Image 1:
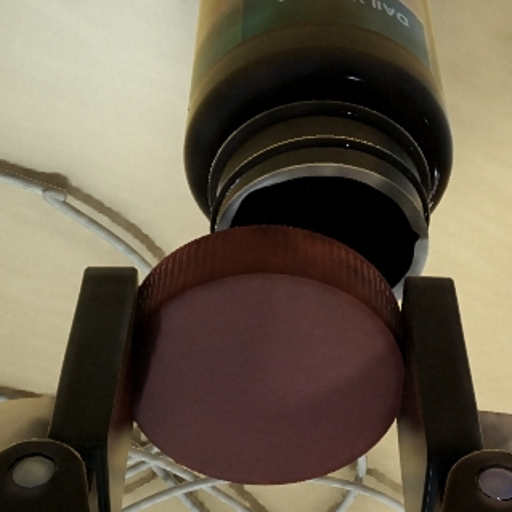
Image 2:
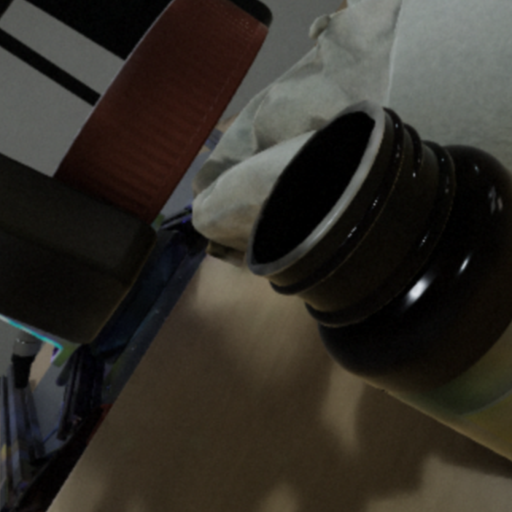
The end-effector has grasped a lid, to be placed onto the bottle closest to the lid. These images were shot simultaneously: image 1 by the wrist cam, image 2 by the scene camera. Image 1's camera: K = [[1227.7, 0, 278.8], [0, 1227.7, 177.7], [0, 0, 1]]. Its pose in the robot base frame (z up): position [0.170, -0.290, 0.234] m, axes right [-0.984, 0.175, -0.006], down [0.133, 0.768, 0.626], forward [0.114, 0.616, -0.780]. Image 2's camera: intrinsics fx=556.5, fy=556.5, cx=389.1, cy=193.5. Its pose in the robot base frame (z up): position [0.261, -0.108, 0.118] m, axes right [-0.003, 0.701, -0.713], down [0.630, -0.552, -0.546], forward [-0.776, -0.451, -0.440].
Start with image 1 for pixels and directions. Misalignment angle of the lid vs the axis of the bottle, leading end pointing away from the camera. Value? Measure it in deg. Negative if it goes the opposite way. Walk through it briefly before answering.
Leading end at (264, 336)
10 mm back along its center line: (264, 382)
If it were straight, that would be at (263, 388)
The difference has a component of 5.0 px toward the camera
At about 4.75 px/mm, that's 5.0 / 4.75 = 1.1 mm
Its tail end leans asin(1.1 / 10) = 6° that way, so its leading end points away from the camera
Final answer: 6
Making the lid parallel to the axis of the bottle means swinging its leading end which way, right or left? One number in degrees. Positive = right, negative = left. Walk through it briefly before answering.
Leading end at (264, 336)
10 mm back along its center line: (264, 382)
If it were straight, that would be at (263, 388)
The difference has a component of 0.7 px right
At about 7.04 px/mm, that's 0.7 / 7.04 = 0.1 mm
Its tail end leans asin(0.1 / 10) = 1° that way, so its leading end points left
Final answer: 1
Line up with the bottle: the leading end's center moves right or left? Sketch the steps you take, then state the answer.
Leading end at (264, 336), bottle at (320, 251)
Gap along the axis ≈ 19.3 mm
Pushed straight on, it lands at (266, 249)
Its miss has a component of 54.1 px left
Scale that way ≈ 6.21 px/mm
Offset = 54.1 / 6.21 = 8.7 mm
Final answer: right
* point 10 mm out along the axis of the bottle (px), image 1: (322, 294)
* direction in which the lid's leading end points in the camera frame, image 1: [0.00, -0.54, 0.84]
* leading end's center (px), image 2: (189, 150)
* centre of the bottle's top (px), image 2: (309, 182)
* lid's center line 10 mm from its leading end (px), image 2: (121, 110)
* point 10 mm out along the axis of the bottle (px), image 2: (260, 147)
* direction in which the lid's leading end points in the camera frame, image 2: [0.78, 0.50, 0.37]
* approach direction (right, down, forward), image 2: [0.71, 0.55, 0.44]
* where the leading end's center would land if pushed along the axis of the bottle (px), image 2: (296, 221)
